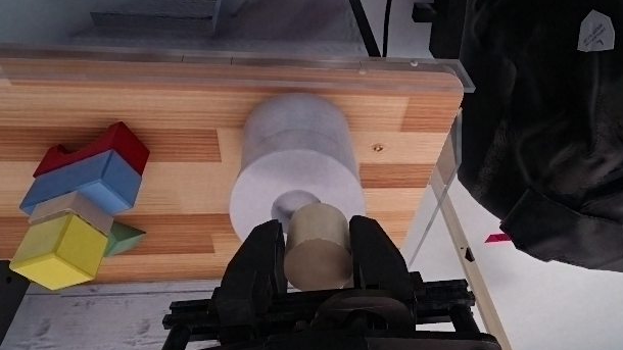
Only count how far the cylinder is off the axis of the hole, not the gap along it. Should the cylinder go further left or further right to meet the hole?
left
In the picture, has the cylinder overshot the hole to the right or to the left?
It has overshot to the right.
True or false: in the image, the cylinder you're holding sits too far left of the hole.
False
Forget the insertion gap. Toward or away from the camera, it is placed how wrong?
Too much toward the camera
